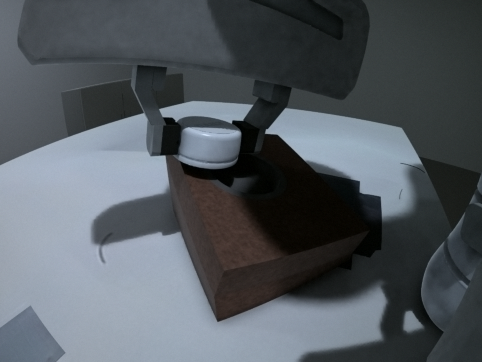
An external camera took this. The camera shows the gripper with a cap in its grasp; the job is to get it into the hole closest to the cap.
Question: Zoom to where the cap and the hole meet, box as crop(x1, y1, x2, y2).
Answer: crop(100, 20, 360, 280)
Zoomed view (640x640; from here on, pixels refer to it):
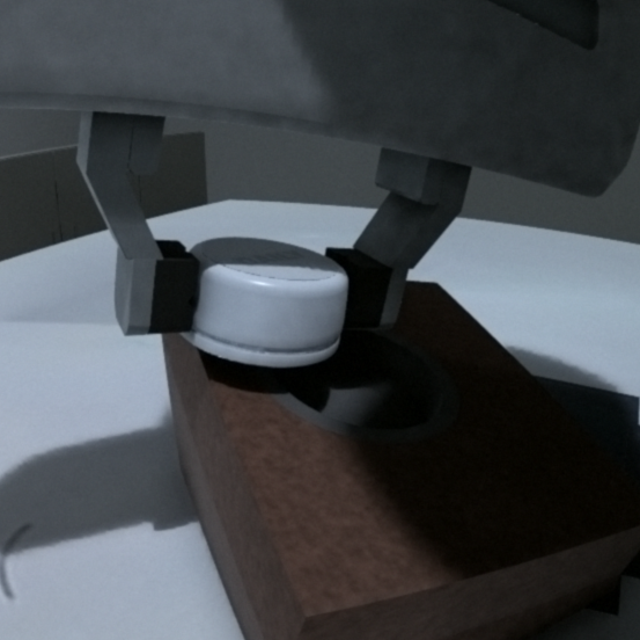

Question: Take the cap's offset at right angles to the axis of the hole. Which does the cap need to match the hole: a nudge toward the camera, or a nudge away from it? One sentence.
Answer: It needs a nudge away from the camera.

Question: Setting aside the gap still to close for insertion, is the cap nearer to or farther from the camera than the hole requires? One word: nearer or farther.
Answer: nearer

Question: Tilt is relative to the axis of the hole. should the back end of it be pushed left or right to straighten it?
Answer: right

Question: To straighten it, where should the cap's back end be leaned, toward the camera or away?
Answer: It should be leaned toward the camera.

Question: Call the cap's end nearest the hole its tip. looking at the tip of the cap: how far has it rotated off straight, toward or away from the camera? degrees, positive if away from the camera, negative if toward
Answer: -7°

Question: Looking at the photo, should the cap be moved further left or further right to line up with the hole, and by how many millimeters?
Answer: Further right, 26.7 mm

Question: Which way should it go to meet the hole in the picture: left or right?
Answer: Right
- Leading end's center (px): (256, 330)
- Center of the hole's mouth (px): (357, 370)
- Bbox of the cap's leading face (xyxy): [175, 300, 337, 368]
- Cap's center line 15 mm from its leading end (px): (267, 272)
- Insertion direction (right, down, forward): [-0.25, 0.80, 0.55]
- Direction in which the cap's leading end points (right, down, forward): [-0.21, 0.87, 0.45]
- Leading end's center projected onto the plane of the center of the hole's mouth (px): (253, 349)
